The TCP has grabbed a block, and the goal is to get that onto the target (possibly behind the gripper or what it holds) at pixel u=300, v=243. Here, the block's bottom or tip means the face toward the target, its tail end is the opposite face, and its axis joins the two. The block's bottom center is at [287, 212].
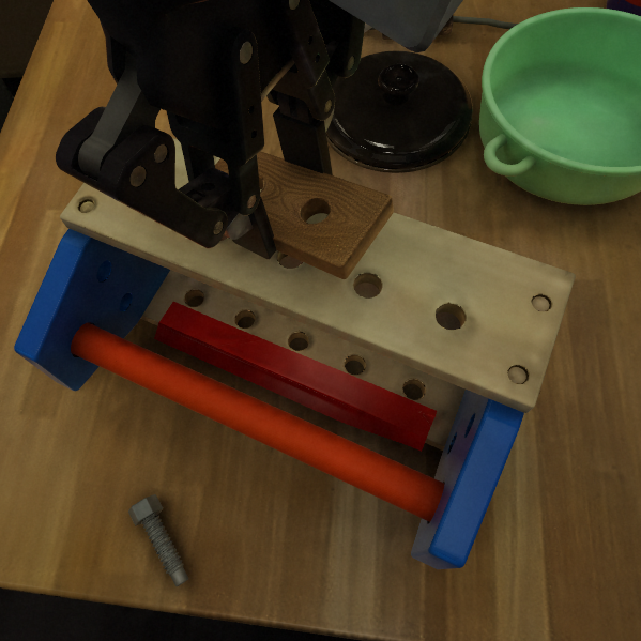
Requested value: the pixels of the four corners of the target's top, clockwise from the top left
[127, 120], [578, 272], [535, 409], [56, 216]
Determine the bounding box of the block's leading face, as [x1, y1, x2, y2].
[192, 156, 395, 281]
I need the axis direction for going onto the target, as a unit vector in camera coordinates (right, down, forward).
[0.08, 0.41, 0.91]
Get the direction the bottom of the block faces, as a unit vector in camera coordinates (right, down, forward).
[0.27, 0.48, 0.83]
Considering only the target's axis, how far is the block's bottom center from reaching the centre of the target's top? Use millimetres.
23 mm
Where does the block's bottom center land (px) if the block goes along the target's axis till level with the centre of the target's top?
[290, 239]
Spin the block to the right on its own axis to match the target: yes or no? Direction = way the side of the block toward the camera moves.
Yes
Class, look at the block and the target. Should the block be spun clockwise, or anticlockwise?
anticlockwise
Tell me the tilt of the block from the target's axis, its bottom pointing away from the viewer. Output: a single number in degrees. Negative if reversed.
-6
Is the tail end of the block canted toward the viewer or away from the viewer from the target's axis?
Away
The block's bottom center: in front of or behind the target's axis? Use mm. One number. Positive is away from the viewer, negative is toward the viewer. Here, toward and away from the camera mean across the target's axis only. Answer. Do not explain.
2
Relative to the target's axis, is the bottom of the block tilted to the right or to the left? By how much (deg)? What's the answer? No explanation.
11 degrees right
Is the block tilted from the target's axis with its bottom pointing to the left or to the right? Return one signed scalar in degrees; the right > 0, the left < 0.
11
